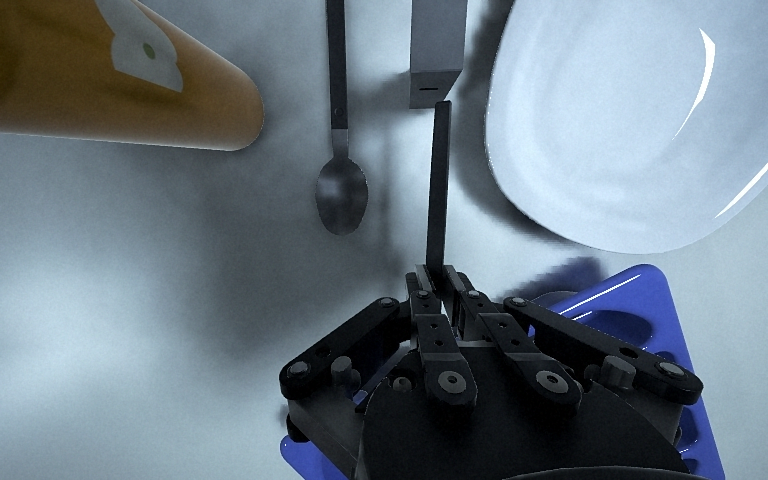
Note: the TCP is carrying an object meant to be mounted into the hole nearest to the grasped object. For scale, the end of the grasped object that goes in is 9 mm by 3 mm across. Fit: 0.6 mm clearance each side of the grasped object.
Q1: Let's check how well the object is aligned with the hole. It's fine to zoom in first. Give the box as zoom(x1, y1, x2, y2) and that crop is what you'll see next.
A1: zoom(400, 50, 500, 150)
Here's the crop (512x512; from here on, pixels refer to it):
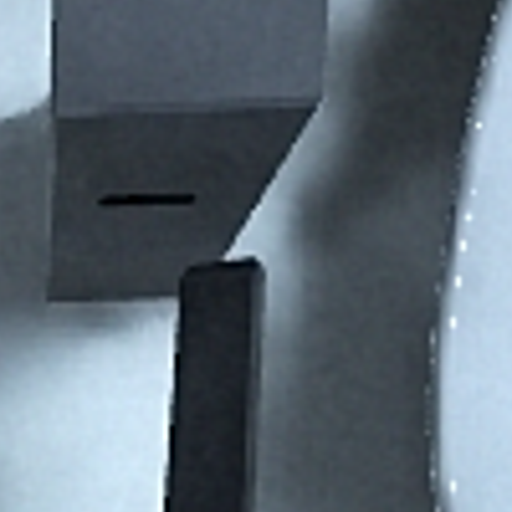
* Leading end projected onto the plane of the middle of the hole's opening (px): x=227, y=187

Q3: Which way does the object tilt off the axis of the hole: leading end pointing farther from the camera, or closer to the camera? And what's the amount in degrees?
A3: Farther, 0.8°

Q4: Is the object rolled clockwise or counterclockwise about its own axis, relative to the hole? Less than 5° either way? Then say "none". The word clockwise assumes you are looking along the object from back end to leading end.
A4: Counterclockwise
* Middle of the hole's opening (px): x=148, y=200
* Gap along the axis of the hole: 6.7 mm
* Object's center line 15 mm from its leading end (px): x=214, y=418
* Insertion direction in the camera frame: [-0.01, -0.96, -0.29]
